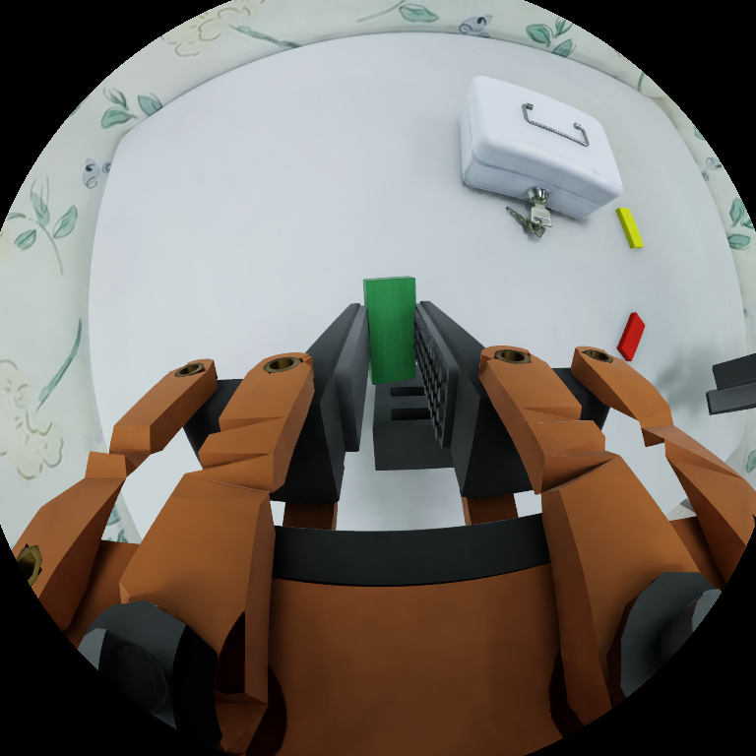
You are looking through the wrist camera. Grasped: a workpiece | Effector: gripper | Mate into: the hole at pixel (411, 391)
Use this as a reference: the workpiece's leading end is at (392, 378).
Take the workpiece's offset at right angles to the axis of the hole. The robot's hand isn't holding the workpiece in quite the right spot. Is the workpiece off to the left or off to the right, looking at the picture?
It's off to the left.
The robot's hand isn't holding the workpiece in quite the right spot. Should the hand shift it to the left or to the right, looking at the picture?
It should shift it to the right.
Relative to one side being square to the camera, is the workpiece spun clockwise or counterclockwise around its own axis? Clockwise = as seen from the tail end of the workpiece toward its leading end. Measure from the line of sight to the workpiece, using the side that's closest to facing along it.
Counterclockwise
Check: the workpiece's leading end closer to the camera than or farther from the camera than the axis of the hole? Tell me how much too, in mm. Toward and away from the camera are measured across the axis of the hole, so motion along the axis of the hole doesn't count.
Closer, 4 mm
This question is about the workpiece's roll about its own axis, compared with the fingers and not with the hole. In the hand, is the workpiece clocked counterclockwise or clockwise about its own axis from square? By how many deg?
Counterclockwise, 14 degrees
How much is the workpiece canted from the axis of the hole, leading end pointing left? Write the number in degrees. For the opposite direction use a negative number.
0
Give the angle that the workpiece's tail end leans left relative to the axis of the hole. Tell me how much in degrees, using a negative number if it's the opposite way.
0
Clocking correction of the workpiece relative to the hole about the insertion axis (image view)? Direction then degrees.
CW 15 deg
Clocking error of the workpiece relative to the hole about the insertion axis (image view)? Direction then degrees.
CCW 15 deg
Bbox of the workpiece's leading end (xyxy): [369, 371, 416, 385]
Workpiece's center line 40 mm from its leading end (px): (389, 284)
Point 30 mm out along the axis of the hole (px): (412, 328)
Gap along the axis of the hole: 9 mm
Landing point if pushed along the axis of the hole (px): (392, 395)
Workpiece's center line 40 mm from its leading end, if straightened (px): (389, 284)
